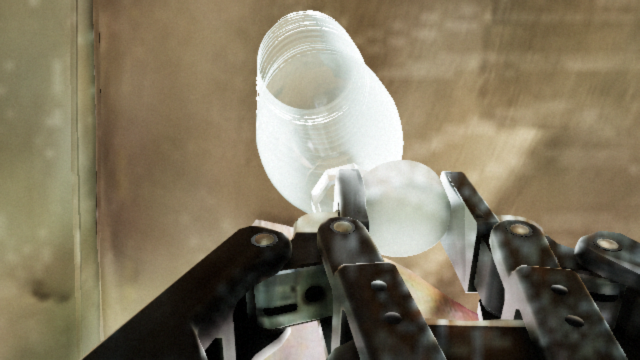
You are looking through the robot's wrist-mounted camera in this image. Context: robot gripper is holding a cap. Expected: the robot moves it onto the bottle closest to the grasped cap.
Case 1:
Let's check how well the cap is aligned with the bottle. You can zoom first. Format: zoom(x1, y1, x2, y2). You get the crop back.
zoom(290, 80, 530, 320)
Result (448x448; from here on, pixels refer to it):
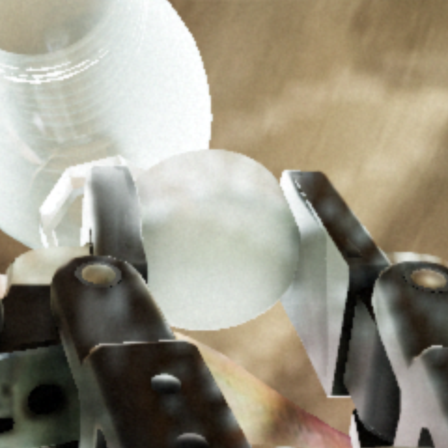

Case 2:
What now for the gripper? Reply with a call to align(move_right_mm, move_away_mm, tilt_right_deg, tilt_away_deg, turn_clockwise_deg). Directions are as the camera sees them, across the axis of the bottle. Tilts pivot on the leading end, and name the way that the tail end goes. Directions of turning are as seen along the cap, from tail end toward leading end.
align(-15.3, 0.5, 5, -3, 0)
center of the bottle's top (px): [112, 237]
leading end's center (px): [201, 223]
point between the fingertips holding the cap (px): [198, 219]
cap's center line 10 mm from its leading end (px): [210, 257]
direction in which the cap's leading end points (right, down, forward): [-0.03, -0.53, 0.85]
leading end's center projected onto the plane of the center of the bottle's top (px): [193, 206]
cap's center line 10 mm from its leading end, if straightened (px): [214, 253]
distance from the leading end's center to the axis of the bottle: 15 mm
